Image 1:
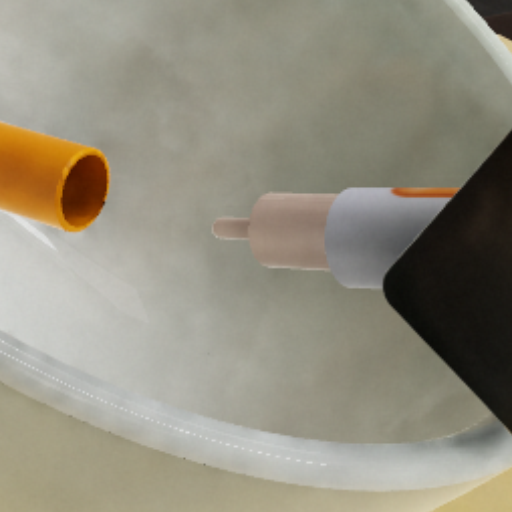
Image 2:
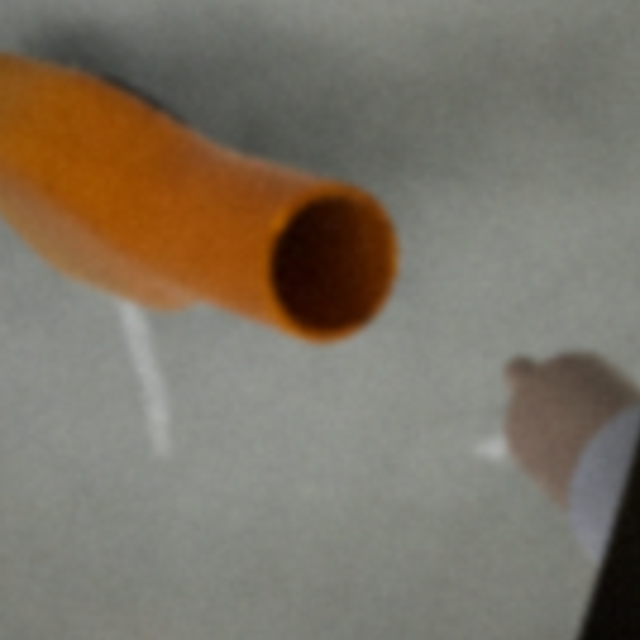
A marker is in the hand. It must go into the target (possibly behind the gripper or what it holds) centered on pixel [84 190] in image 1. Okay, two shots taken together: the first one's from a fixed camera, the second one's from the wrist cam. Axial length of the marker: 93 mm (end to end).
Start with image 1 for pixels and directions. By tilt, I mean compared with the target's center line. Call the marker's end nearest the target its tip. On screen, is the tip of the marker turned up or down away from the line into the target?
down
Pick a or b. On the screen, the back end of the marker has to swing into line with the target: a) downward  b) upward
a
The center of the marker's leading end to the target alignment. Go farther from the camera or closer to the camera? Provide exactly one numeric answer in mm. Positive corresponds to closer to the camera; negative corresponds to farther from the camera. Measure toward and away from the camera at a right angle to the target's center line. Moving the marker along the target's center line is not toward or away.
-3
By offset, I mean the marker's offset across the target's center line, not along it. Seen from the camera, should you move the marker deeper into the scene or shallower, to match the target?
Deeper
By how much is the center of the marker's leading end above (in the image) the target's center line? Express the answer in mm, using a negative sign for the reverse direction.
0
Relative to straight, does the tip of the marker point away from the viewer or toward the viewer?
away
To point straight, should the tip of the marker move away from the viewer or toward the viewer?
toward
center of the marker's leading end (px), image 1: (214, 227)
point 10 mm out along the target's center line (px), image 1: (153, 211)
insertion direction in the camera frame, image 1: [-0.76, -0.22, 0.61]
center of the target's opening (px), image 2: (331, 264)
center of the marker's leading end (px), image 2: (514, 368)
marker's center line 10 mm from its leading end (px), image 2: (587, 435)
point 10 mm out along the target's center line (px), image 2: (414, 291)
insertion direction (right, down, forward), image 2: [-0.55, -0.25, 0.80]
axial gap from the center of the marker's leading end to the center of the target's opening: 20 mm
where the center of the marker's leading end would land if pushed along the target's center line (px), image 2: (340, 307)
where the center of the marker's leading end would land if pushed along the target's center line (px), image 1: (71, 184)
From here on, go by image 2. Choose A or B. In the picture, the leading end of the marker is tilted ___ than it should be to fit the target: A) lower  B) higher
B
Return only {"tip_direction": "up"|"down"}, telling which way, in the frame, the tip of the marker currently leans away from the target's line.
{"tip_direction": "up"}
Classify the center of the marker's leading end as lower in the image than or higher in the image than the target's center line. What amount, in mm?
lower, 2 mm
